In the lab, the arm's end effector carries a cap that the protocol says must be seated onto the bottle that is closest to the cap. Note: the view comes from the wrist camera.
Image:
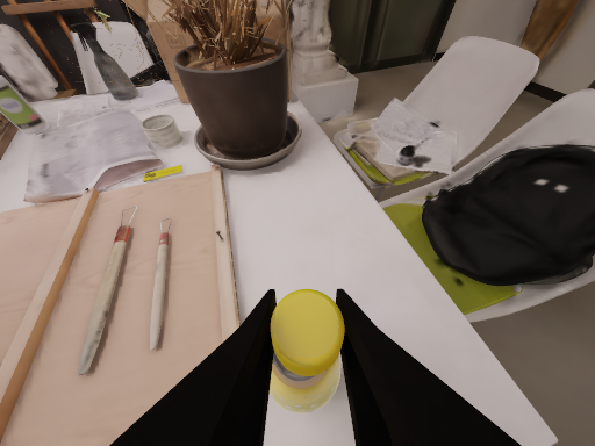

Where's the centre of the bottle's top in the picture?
x=299, y=344
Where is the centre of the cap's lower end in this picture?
x=306, y=335
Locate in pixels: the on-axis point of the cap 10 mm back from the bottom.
x=307, y=328
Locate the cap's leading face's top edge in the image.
x=305, y=301
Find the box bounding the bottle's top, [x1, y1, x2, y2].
[271, 315, 327, 378]
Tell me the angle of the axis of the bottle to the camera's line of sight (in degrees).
8
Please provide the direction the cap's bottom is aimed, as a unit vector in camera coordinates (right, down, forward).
[0.02, 0.67, 0.74]
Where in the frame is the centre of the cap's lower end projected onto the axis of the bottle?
x=299, y=343
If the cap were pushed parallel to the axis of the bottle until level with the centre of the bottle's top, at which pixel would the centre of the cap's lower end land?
x=306, y=336
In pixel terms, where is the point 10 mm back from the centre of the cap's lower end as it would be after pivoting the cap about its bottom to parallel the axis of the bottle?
x=307, y=330
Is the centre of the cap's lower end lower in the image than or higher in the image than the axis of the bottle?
higher
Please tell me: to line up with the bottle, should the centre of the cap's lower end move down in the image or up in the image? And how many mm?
3.4 mm down
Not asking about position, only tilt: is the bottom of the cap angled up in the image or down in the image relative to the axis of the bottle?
down
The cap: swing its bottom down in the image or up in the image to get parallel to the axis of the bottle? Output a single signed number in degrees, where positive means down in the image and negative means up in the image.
-5
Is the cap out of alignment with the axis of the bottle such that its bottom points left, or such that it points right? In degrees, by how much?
0°
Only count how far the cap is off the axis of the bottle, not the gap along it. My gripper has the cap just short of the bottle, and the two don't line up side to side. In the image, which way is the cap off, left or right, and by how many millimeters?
Right, 3.4 mm
